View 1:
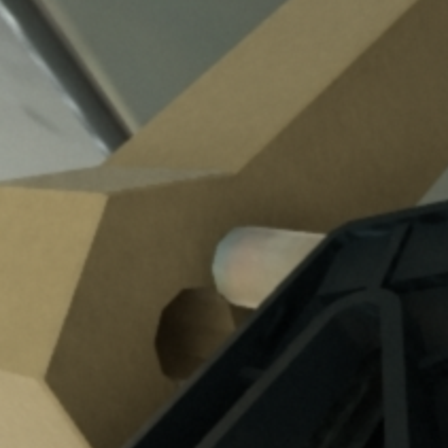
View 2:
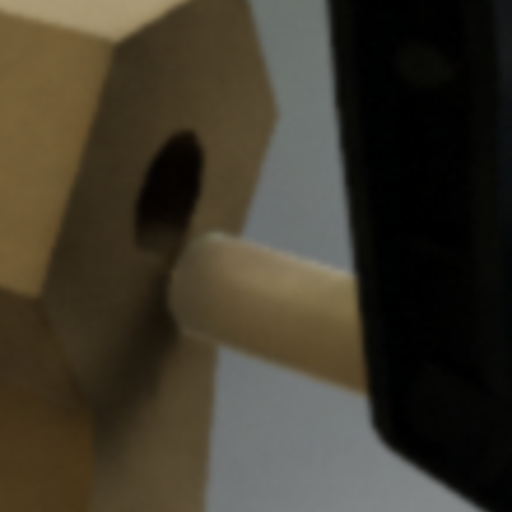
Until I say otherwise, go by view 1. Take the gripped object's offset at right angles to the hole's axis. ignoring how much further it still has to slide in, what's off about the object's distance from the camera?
it's too far

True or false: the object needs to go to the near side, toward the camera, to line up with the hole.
True

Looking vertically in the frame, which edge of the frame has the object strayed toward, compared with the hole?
The top edge

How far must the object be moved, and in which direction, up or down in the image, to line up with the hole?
7.2 mm down
